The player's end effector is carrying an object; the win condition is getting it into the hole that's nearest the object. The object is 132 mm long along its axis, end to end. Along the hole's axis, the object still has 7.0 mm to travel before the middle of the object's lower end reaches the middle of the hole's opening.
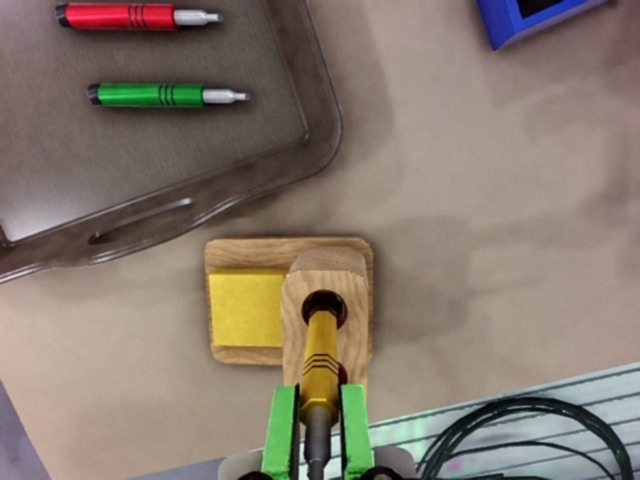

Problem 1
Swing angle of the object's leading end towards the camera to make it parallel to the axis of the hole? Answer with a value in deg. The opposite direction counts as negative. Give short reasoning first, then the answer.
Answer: If it were straight, the object would be seen about 22° from end-on
It's seen about 25° from end-on
Its rear end leans 25 - 22 = 3° further from the camera, so its leading end points nearer to the camera
Final answer: -3
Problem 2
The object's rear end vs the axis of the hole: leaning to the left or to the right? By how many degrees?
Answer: Right, 4 degrees
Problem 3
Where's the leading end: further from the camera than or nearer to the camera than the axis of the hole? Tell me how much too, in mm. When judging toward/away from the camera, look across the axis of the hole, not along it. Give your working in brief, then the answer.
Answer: Leading end at (323, 316), hole at (324, 311)
Gap along the axis ≈ 7.0 mm
Pushed straight in, it lands at (324, 311)
Its miss has a component of 0.4 px nearer to the camera
Scale that way ≈ 1.8 px/mm
Offset = 0.4 / 1.8 = 0.2 mm
Final answer: Nearer, 0.2 mm
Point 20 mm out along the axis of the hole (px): (321, 327)
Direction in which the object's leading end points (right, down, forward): [0.03, -0.25, 0.97]
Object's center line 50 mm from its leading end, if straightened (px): (313, 365)
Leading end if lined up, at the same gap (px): (323, 316)
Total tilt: 5 degrees
